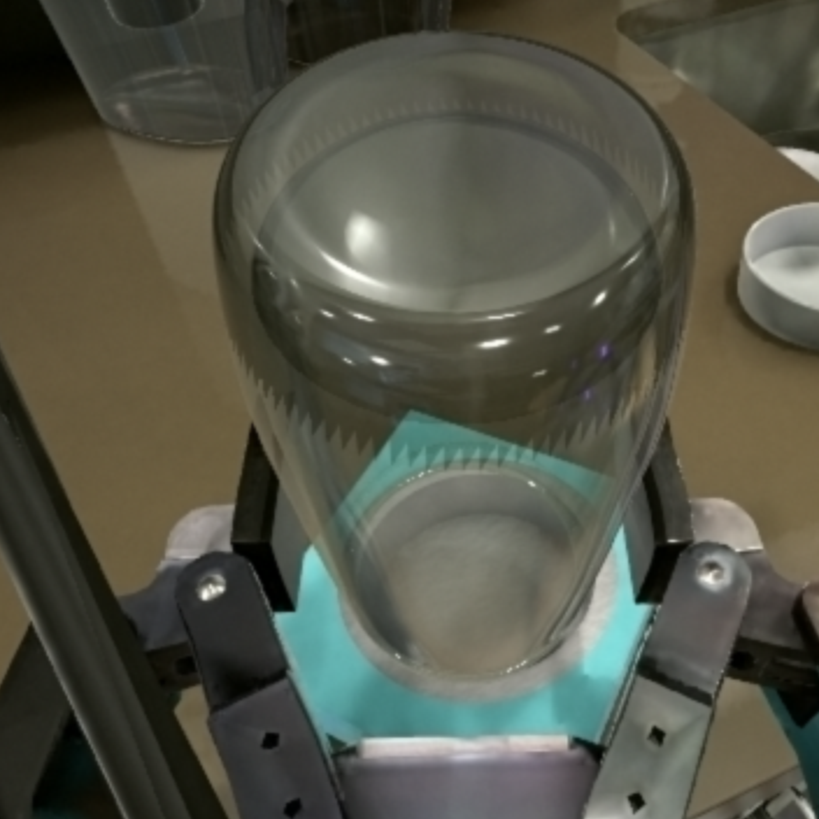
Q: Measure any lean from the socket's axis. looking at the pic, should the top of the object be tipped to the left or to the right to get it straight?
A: left
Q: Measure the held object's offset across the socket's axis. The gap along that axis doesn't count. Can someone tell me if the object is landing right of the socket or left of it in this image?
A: It's landing left of it.
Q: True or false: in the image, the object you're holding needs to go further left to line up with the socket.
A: False
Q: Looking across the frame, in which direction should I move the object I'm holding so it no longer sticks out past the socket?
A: To the right.
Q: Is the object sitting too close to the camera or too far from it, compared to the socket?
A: Too close
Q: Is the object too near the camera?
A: Yes
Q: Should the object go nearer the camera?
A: No
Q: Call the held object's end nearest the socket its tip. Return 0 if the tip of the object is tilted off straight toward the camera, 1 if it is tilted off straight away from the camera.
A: 1
